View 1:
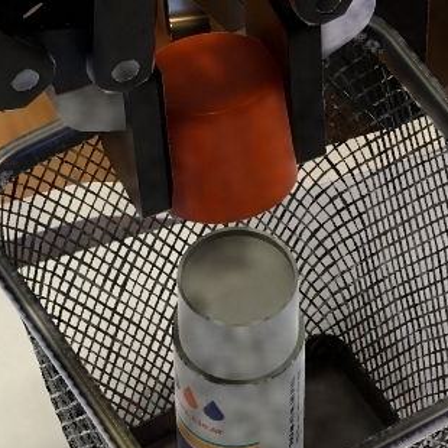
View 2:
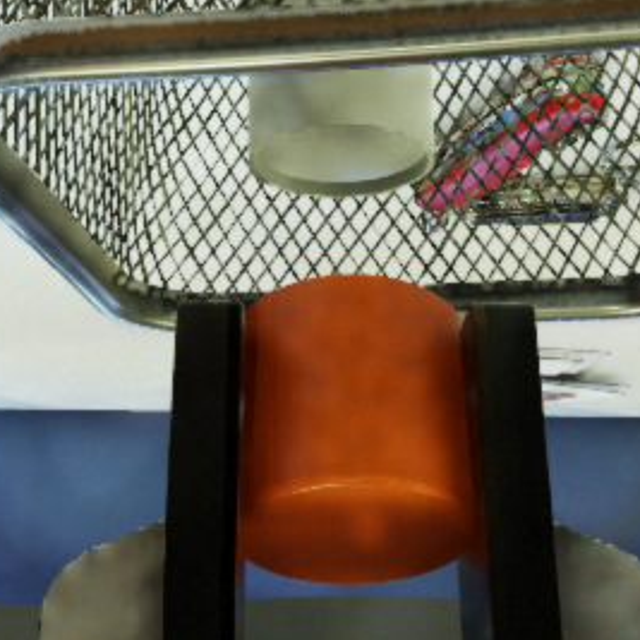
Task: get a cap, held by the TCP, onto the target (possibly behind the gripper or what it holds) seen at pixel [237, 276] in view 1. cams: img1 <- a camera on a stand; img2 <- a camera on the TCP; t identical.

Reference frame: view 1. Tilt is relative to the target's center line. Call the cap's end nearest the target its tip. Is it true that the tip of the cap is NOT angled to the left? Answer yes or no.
yes
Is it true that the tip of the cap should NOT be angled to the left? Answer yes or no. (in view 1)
no
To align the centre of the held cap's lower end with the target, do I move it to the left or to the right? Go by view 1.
right
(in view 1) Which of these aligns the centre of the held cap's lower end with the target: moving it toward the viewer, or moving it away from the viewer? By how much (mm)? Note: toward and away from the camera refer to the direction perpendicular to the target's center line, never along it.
toward, 5 mm
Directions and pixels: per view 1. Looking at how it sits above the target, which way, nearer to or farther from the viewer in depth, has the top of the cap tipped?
Away from the viewer
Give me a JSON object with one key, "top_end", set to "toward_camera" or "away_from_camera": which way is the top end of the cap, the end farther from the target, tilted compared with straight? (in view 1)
{"top_end": "away_from_camera"}
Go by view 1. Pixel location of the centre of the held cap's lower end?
(226, 180)
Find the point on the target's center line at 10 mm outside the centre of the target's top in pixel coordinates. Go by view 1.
(237, 246)
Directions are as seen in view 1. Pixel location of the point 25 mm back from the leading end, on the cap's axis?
(207, 72)
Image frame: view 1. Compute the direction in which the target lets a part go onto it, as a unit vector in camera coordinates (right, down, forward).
[0.02, 0.54, 0.84]
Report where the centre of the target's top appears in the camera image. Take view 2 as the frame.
(341, 163)
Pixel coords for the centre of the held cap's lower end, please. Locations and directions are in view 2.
(348, 340)
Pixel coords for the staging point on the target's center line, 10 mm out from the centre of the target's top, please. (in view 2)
(342, 237)
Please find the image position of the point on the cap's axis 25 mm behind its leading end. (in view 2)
(354, 537)
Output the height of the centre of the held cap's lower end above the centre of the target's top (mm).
25 mm
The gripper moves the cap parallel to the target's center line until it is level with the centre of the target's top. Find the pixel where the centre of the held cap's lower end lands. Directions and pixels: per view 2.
(345, 146)
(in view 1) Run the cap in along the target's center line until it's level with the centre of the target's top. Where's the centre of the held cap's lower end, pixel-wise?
(228, 255)
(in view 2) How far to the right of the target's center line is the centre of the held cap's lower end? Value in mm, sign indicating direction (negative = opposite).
1
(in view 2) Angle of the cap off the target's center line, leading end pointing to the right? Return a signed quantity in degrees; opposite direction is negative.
-1
